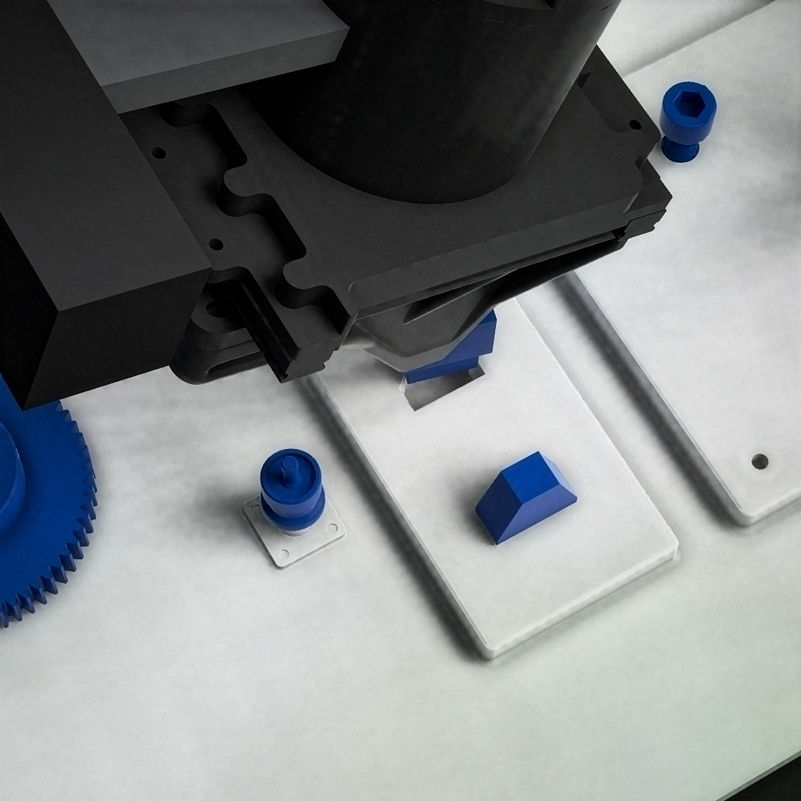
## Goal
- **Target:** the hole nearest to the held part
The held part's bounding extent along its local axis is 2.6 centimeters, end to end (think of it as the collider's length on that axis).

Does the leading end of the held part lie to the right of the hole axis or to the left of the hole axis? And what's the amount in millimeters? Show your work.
Lower end at (437, 360), hole at (438, 374)
Gap along the axis ≈ 0.5 mm
Pushed straight in, it lands at (437, 361)
Its miss has a component of 1.4 px to the left
Scale that way ≈ 4.41 px/mm
Offset = 1.4 / 4.41 = 0.3 mm
So: 0.3 mm left
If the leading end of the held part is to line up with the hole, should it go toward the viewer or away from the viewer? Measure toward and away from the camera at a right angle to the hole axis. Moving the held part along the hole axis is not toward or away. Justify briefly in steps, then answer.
Lower end at (437, 360), hole at (438, 374)
Gap along the axis ≈ 0.5 mm
Pushed straight in, it lands at (437, 361)
Its miss has a component of 13.3 px away from the viewer
Scale that way ≈ 3.98 px/mm
Offset = 13.3 / 3.98 = 3.3 mm
So: Toward
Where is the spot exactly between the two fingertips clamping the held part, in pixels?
(402, 339)
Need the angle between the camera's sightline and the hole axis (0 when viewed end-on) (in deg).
25
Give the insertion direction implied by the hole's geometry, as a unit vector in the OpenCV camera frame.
[-0.01, 0.42, 0.91]
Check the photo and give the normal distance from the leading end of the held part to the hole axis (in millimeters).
3.3
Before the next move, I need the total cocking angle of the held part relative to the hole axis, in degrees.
1
